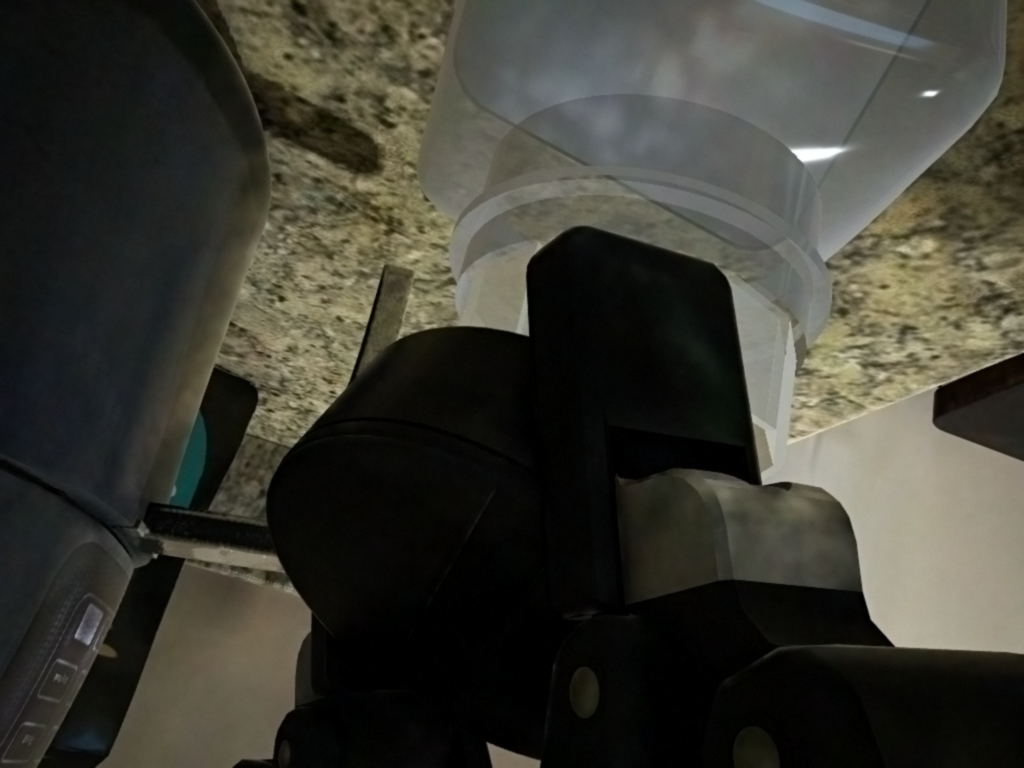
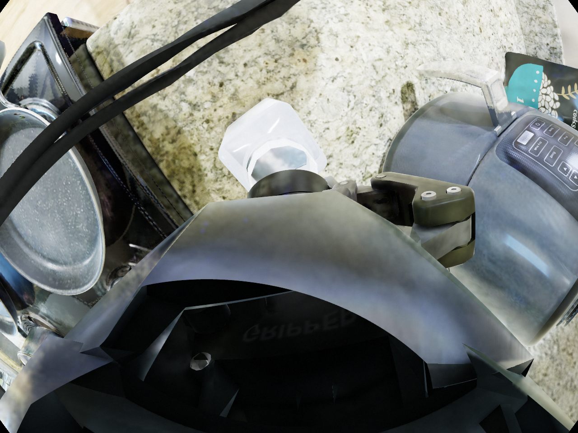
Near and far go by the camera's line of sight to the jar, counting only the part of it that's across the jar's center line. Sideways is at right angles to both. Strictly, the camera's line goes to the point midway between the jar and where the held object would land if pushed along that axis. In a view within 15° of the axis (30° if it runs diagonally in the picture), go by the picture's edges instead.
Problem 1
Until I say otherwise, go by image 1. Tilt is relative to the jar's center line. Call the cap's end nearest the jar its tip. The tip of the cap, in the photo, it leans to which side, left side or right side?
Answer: right

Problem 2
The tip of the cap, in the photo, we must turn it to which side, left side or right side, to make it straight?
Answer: left

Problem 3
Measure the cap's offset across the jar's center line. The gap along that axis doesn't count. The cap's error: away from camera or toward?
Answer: Toward the camera.

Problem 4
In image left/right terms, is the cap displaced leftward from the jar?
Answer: Yes

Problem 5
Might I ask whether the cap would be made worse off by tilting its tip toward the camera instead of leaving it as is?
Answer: No

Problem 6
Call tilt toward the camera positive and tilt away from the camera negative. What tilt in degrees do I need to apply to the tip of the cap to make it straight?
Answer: +20°

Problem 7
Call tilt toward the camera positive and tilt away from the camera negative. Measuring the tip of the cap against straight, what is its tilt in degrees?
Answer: -20°
